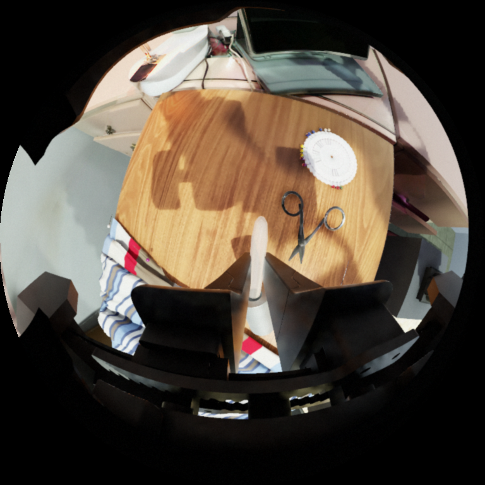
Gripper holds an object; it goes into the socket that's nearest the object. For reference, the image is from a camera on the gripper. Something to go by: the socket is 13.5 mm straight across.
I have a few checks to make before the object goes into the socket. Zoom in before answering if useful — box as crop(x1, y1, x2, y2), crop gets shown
crop(200, 210, 300, 310)
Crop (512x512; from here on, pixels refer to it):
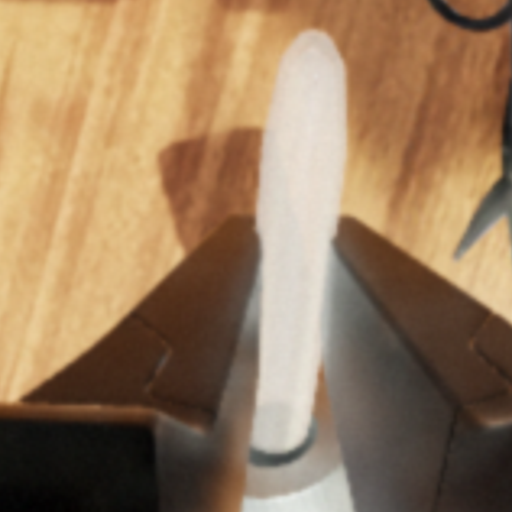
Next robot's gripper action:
Tilt the object's tail end 13 degrees left and 12 degrees farther from the camera, pivoting on its leading end. Then slide it straight in.
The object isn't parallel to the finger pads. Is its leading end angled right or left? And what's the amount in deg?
left, 1 degree
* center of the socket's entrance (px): (274, 433)
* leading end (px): (274, 424)
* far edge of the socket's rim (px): (266, 404)
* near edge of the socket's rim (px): (284, 465)
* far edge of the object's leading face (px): (267, 396)
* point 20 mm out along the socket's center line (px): (246, 341)
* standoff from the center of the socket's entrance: 2 mm
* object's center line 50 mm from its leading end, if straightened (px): (190, 145)
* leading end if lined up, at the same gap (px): (272, 424)
